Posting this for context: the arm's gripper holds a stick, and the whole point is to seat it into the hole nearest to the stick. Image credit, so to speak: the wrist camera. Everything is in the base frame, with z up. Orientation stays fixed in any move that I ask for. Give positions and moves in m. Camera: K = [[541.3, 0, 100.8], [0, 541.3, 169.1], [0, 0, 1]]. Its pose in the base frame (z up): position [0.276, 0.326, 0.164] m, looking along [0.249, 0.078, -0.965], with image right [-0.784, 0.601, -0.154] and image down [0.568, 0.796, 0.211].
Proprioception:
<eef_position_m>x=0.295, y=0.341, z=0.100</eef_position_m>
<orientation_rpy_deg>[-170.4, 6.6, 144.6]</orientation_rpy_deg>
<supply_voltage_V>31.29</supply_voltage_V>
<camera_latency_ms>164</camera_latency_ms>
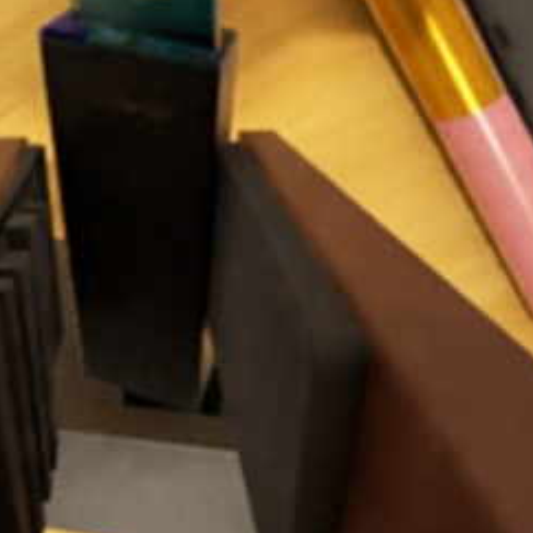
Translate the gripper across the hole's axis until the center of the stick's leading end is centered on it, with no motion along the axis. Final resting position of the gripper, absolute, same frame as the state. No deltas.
x=0.291, y=0.341, z=0.094
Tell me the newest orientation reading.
[-170.4, 6.6, 144.6]
